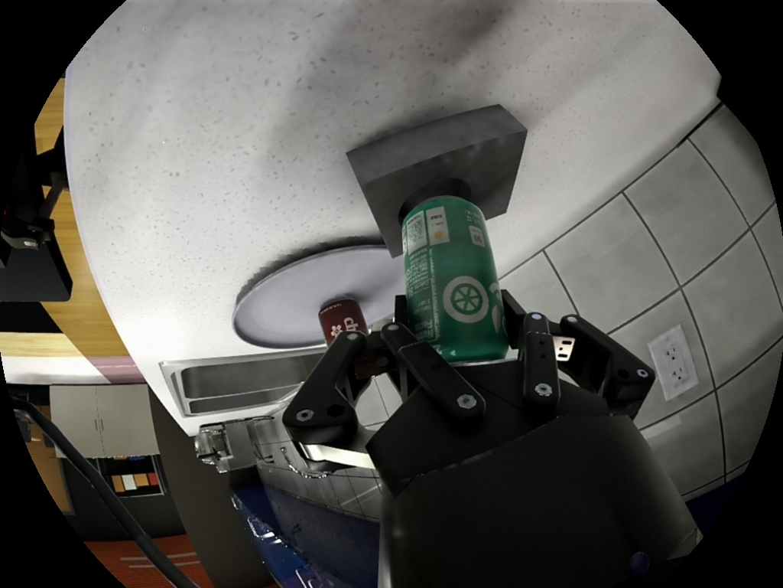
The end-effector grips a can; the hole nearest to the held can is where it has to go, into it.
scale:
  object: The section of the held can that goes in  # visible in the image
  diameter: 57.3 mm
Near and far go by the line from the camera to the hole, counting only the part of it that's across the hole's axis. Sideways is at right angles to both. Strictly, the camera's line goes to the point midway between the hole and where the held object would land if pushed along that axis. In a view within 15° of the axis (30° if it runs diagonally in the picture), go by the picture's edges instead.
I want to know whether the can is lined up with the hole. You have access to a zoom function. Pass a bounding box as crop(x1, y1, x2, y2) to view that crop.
crop(310, 110, 630, 430)
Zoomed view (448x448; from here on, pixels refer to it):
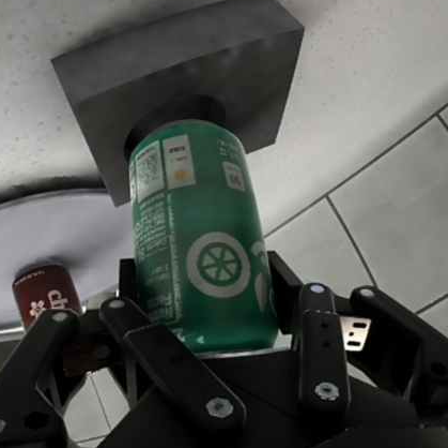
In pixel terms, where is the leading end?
(185, 149)
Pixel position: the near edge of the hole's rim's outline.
(158, 106)
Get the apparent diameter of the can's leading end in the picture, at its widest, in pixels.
93 px
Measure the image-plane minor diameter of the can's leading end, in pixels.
57 px
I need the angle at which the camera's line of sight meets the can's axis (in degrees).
53°
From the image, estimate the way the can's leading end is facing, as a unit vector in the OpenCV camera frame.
[-0.03, -0.93, 0.37]
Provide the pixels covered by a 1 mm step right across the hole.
1.9
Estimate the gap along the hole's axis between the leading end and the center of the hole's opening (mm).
9.5 mm
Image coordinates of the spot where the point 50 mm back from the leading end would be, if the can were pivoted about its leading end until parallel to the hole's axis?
(231, 233)
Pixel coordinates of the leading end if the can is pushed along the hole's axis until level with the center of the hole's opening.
(177, 135)
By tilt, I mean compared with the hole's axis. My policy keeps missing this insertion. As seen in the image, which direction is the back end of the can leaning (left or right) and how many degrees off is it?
Left, 17 degrees
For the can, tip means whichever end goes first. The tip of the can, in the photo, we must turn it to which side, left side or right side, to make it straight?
left
